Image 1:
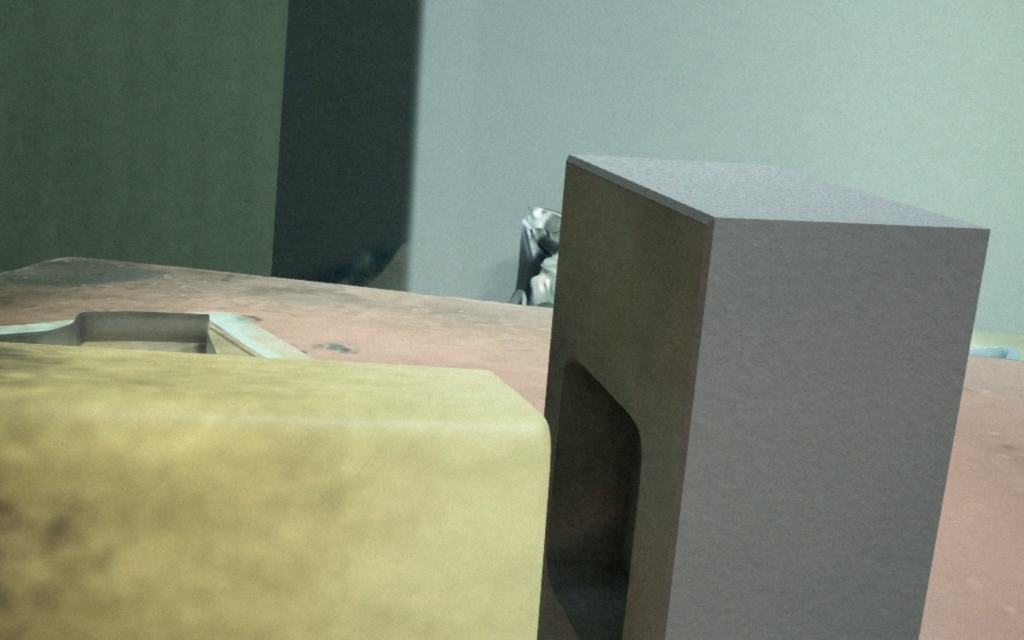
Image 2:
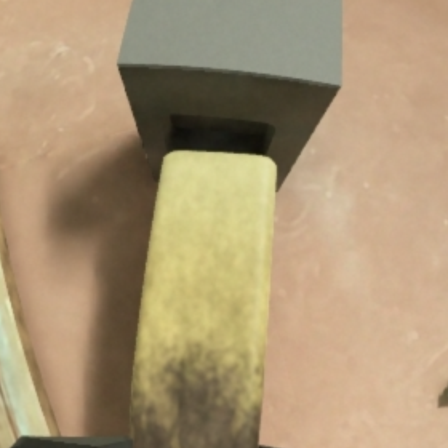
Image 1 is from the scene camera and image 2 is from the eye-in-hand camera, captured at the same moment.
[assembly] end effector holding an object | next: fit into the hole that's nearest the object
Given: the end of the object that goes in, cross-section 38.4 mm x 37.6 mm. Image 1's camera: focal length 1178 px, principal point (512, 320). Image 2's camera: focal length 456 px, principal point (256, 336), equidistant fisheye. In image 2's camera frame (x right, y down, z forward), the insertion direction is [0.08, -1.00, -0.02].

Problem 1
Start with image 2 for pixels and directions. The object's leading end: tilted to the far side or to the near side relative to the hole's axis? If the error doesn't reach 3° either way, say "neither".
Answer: neither
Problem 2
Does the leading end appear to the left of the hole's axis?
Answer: no
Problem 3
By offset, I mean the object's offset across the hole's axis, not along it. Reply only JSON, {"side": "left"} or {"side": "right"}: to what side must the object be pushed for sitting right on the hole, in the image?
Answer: {"side": "left"}
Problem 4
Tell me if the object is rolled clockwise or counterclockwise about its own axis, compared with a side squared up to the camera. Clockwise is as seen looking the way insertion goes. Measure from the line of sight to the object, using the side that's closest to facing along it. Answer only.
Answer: counterclockwise
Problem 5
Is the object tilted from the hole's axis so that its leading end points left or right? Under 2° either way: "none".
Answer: none
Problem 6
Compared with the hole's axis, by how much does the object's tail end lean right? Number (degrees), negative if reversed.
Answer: -1
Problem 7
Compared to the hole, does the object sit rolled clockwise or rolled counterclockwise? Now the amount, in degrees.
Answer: 7° counterclockwise
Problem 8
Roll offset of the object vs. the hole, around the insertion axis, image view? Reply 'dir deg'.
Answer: ccw 7
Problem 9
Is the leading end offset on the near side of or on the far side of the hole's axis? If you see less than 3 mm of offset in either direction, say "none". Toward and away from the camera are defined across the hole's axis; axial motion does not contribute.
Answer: none
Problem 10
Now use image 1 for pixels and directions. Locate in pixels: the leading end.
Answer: (516, 519)
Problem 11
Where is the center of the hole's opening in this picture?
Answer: (588, 512)
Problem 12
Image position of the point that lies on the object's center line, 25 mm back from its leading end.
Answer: (337, 518)
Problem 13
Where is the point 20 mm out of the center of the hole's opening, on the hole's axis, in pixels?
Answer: (453, 515)
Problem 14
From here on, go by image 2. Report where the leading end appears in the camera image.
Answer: (223, 170)
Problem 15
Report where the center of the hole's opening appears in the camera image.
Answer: (216, 140)
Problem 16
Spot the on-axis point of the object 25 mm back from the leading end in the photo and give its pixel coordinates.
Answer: (215, 238)
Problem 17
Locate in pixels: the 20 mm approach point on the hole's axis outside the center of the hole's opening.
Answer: (211, 192)
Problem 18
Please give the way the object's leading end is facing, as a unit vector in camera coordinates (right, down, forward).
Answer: [0.09, -1.00, 0.00]
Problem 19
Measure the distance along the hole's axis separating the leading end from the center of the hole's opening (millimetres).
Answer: 11.6
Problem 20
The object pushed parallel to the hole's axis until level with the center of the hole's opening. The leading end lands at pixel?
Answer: (226, 140)
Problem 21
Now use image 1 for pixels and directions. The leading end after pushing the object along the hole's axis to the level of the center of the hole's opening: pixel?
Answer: (595, 518)
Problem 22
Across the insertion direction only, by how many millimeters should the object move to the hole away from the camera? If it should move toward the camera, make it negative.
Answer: +3.4 mm
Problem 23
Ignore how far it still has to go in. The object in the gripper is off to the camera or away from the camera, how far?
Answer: To the camera, 3.4 mm.
